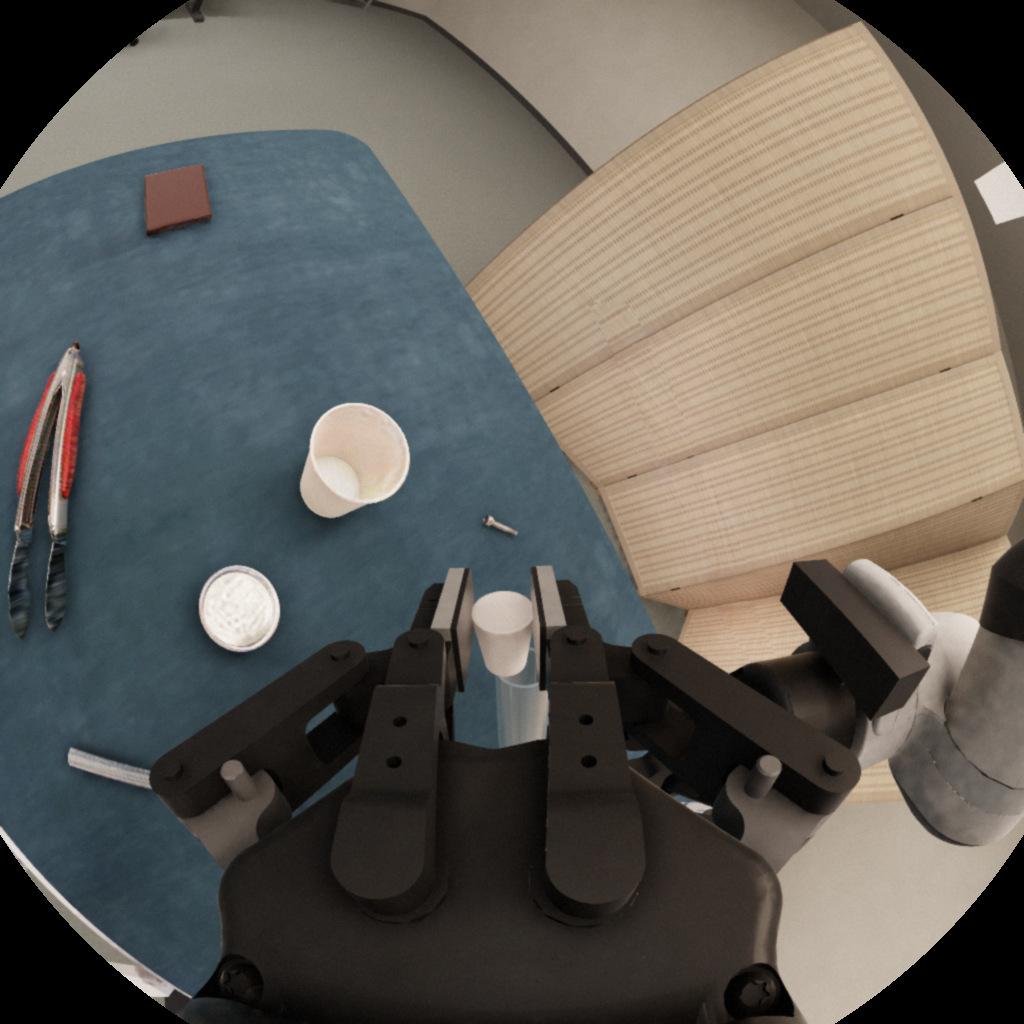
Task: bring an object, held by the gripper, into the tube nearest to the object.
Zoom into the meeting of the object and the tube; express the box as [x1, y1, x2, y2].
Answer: [410, 550, 570, 710]
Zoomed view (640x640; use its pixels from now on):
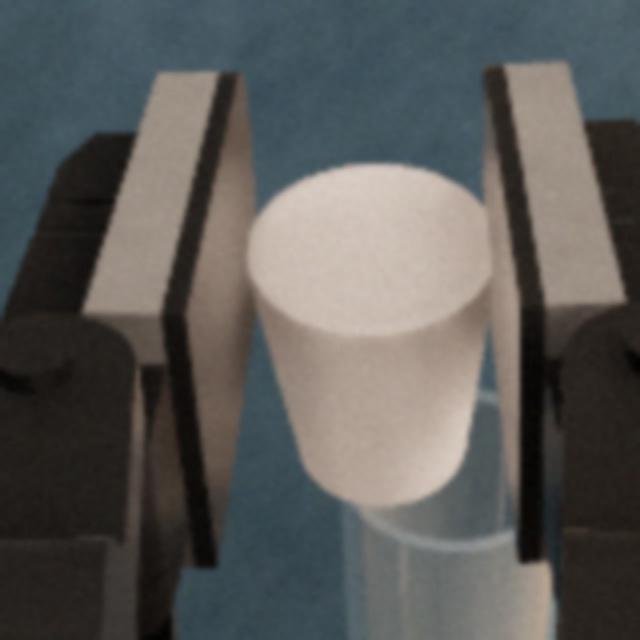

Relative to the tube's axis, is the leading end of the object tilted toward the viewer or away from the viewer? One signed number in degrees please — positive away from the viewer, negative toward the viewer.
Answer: 5

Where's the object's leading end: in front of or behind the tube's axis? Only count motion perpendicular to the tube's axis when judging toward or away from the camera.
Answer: behind
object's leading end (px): x=383, y=446
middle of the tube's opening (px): x=454, y=461
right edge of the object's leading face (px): x=466, y=445
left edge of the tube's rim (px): x=352, y=461
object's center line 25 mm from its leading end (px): x=372, y=252
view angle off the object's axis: 40°
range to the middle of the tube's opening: 15.6 cm
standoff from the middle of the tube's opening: 1 mm
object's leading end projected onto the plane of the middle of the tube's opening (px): x=383, y=452
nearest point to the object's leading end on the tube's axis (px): x=455, y=456
